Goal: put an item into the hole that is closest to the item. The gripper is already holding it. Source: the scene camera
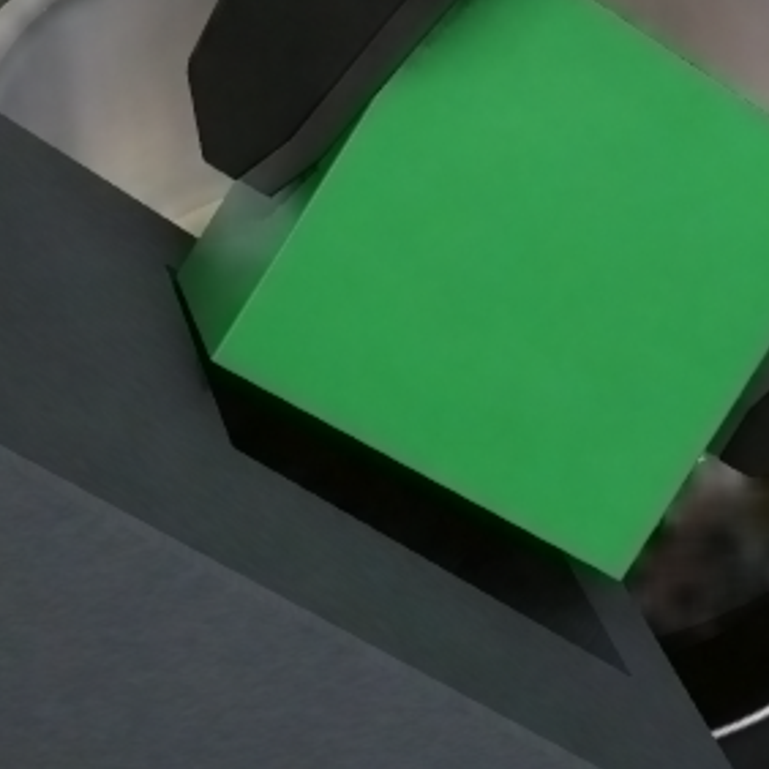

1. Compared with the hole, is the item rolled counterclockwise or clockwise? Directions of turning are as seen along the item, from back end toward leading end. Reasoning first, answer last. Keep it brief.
Across its leading end, its midline runs from (190, 316) to (578, 527)
Matched to the hole, that would run from (198, 328) to (565, 513)
So it's rolled about 10° clockwise
Answer: Clockwise
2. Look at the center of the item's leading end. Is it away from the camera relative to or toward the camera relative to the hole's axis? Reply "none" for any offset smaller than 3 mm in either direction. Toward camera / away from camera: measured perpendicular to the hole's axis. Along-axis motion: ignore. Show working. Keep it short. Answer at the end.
Leading end at (392, 426), hole at (397, 469)
Gap along the axis ≈ 3.7 mm
Pushed straight in, it lands at (363, 460)
Its miss has a component of 14.9 px toward the camera
Scale that way ≈ 3.32 px/mm
Offset = 14.9 / 3.32 = 4.5 mm
Answer: Toward
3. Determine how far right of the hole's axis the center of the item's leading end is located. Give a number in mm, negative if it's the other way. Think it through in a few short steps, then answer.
Leading end at (392, 426), hole at (397, 469)
Gap along the axis ≈ 3.7 mm
Pushed straight in, it lands at (363, 460)
Its miss has a component of 31.5 px left
Scale that way ≈ 12.2 px/mm
Offset = 31.5 / 12.2 = 2.6 mm
Answer: -2.6
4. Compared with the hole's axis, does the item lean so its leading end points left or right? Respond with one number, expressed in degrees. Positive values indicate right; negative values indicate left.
8
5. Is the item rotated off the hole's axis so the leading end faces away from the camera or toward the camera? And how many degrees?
Toward, 5°
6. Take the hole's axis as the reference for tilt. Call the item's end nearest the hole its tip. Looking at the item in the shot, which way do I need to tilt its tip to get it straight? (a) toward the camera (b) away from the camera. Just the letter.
b
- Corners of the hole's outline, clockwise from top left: (164, 262), (524, 485), (632, 678), (232, 447)
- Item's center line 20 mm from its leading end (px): (523, 217)
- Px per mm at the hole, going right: 12.0
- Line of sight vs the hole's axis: 75°
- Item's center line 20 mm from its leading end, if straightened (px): (550, 240)
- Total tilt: 10°
